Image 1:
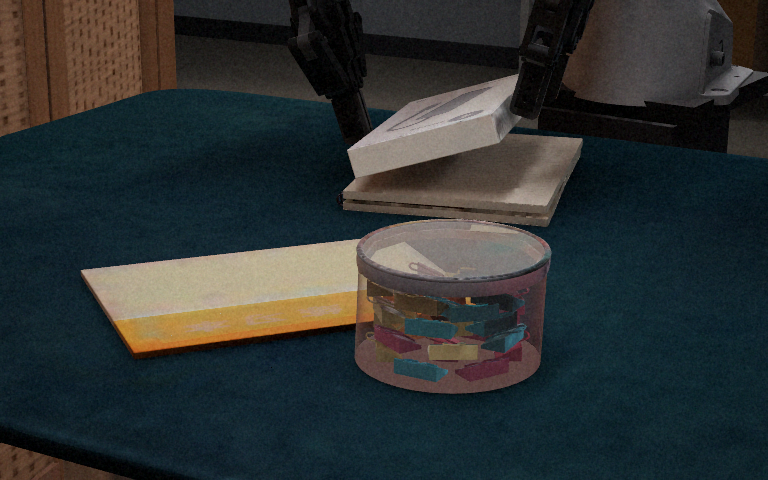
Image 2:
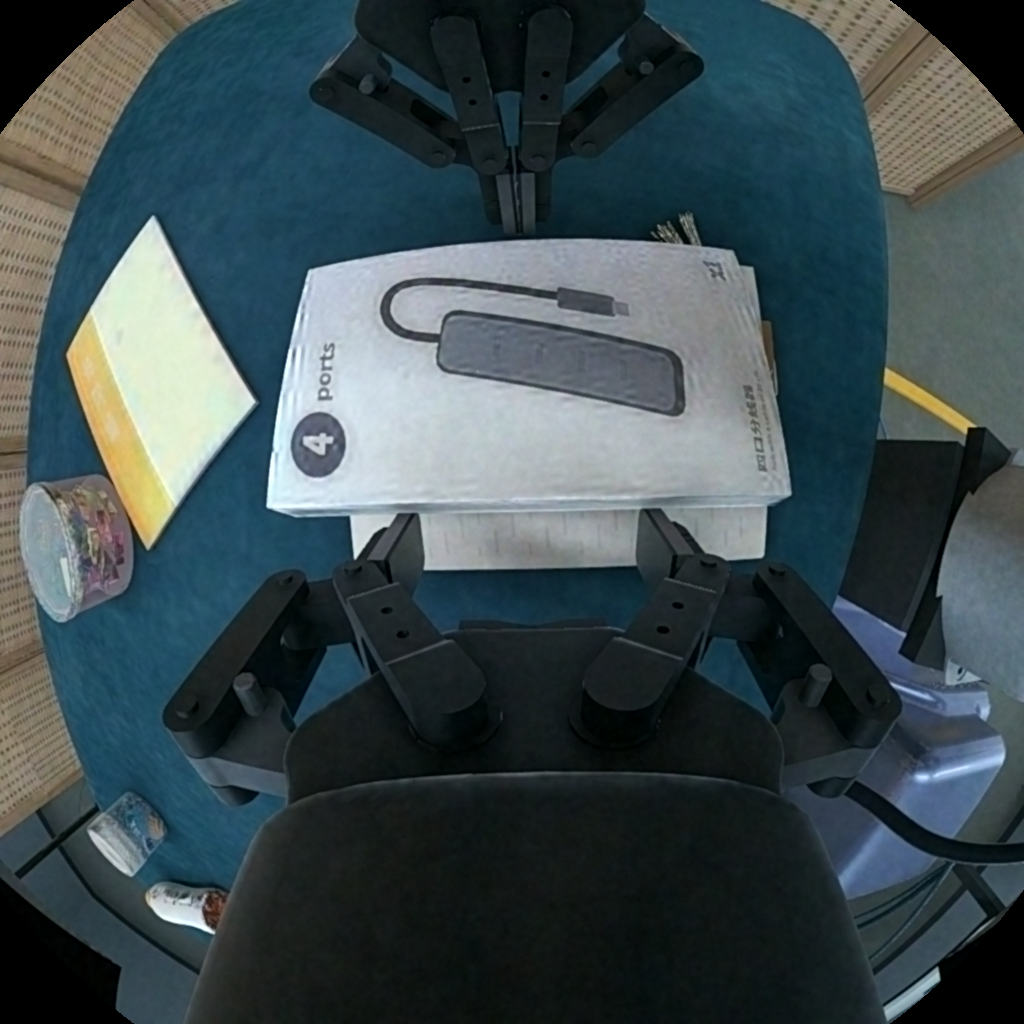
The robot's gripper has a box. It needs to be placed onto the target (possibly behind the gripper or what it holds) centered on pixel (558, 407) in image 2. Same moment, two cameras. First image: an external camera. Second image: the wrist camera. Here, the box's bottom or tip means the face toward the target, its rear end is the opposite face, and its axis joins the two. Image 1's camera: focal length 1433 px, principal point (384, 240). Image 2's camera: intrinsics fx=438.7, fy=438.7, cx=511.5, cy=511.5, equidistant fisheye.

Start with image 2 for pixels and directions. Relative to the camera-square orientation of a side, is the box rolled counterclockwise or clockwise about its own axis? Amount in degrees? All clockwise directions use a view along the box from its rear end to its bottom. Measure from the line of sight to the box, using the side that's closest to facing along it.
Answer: Clockwise, 1.2 degrees

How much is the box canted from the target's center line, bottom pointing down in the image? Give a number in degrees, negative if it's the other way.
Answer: 17.8

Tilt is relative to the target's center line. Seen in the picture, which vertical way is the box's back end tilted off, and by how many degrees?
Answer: Up, 17.8°

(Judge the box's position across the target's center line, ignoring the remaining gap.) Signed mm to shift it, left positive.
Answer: -11.8 mm

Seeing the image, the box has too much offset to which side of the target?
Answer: The left

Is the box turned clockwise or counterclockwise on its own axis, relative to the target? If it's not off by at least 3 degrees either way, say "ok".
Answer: ok

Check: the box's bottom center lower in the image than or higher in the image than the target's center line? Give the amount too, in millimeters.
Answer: Higher, 10.9 mm

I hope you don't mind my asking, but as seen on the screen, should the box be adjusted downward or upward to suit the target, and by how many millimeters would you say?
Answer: Downward, 10.9 mm
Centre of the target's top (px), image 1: (471, 162)
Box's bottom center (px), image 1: (455, 133)
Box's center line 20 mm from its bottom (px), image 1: (447, 108)
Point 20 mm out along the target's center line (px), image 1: (472, 137)
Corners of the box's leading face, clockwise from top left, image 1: (354, 179), (418, 125), (543, 93), (499, 143)
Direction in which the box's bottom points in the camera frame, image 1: [0.28, 0.94, 0.20]
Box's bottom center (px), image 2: (530, 375)
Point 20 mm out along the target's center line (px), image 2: (559, 403)
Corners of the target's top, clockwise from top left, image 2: (341, 282), (753, 266), (766, 558), (354, 570)
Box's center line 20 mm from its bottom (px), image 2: (528, 349)
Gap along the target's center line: 24.9 mm
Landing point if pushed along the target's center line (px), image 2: (532, 384)
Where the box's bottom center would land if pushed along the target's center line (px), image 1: (454, 164)

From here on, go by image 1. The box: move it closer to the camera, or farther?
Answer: Farther
